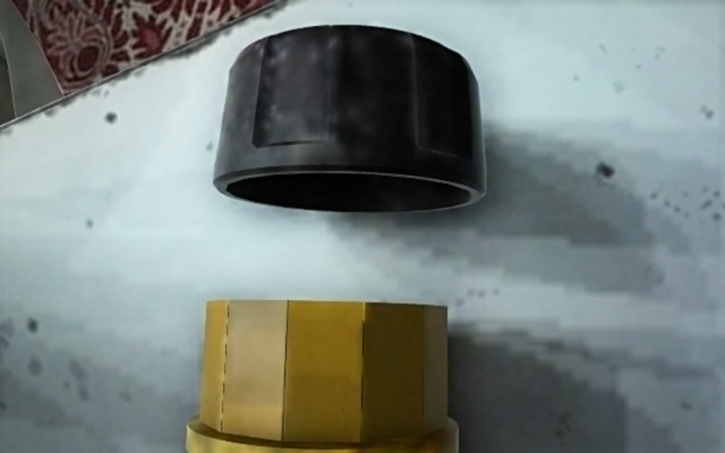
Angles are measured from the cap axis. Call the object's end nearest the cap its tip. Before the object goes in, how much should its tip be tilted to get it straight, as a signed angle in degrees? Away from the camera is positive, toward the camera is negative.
-3°

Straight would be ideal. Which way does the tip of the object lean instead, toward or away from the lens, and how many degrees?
Away from the lens, 3°

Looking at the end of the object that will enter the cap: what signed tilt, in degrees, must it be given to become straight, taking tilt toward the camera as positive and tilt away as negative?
3°

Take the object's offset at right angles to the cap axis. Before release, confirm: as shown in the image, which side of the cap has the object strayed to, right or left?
Left

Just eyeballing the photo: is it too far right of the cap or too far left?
It's too far left.

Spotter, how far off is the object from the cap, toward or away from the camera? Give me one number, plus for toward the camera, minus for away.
-2 mm
